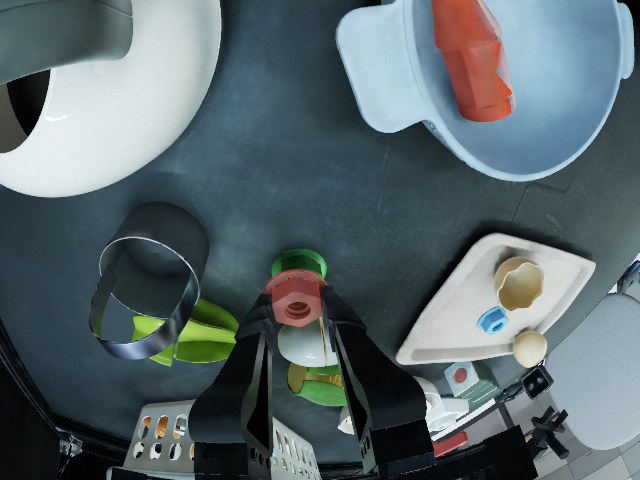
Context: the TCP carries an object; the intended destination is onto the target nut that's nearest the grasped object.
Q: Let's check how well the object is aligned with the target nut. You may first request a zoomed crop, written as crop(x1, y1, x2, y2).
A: crop(230, 230, 330, 330)
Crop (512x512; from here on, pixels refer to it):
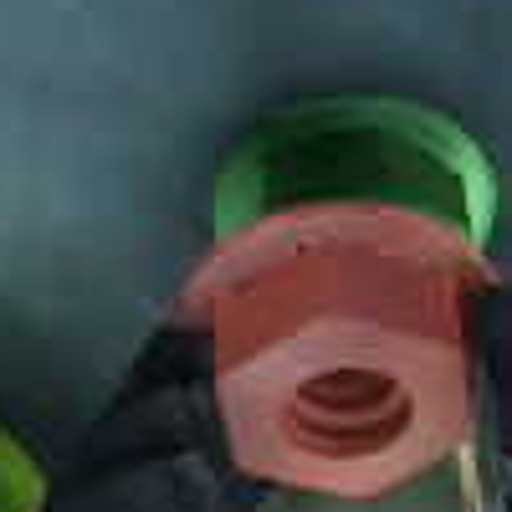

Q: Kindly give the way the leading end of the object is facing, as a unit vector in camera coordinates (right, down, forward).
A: [-0.13, -0.57, 0.81]

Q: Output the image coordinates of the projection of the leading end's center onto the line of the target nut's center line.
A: [373, 364]

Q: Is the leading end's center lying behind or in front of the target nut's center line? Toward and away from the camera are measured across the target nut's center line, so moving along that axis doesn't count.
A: in front

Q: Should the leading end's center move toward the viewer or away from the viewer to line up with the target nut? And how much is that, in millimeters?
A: 7 mm away

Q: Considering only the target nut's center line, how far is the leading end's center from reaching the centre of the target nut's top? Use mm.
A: 14 mm

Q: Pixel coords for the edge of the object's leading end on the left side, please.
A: [171, 336]

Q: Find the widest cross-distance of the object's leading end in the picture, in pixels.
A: 333

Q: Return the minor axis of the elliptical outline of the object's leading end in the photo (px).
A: 235

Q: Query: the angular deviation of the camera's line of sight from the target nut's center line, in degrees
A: 44

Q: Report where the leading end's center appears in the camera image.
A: [337, 320]

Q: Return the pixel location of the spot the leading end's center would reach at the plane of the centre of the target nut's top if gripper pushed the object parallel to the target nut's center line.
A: [328, 231]

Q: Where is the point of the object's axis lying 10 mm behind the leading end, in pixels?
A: [344, 391]

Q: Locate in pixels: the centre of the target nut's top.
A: [362, 276]

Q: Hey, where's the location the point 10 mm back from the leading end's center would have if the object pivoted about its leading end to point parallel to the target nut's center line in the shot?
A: [344, 392]

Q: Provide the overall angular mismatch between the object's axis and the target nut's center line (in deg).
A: 1
